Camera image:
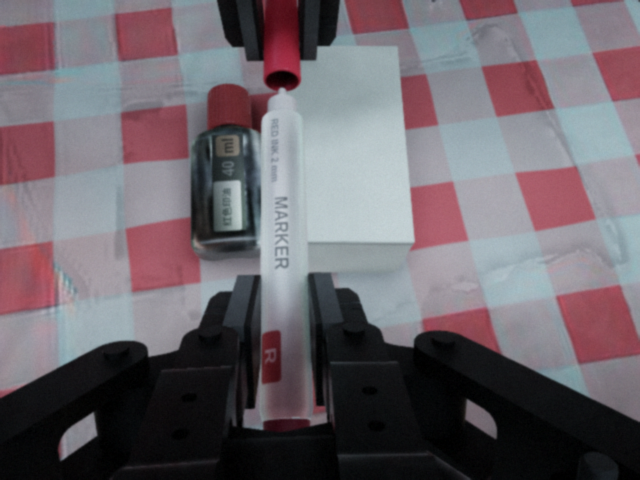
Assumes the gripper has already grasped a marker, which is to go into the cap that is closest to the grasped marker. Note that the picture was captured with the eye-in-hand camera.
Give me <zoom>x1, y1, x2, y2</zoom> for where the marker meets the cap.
<zoom>190, 50, 370, 230</zoom>
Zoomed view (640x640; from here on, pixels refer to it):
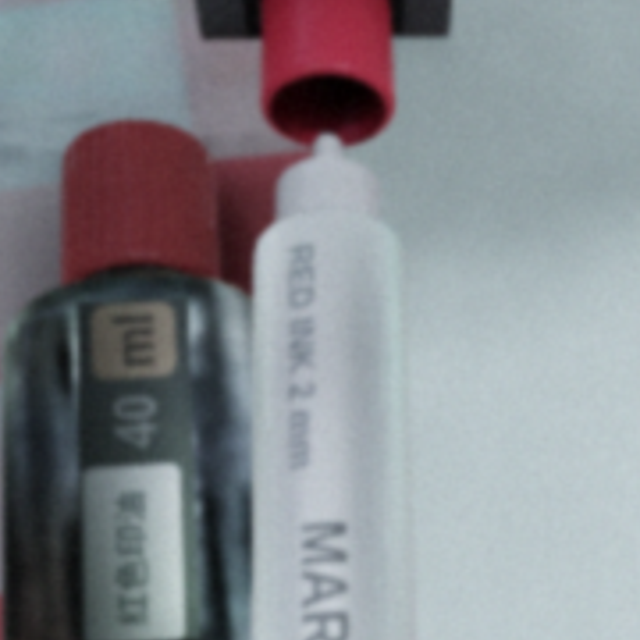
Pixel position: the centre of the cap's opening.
(328, 111)
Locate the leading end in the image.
(327, 137)
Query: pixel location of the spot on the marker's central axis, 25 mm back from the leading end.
(330, 342)
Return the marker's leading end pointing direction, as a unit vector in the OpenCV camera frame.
[-0.04, -0.91, 0.41]
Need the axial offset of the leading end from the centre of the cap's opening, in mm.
4.6
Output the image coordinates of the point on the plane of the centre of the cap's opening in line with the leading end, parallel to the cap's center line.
(327, 98)
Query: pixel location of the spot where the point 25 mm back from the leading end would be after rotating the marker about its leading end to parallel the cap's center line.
(330, 354)
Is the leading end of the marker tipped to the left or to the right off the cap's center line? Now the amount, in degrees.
0°
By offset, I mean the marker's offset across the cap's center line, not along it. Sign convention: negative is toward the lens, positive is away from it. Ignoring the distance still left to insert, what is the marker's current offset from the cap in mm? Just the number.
-2.1
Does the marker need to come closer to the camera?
No.
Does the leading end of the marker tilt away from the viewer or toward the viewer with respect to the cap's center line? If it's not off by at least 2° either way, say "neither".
away
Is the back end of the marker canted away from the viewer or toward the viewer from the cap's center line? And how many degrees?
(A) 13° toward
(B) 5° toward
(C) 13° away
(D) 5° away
B
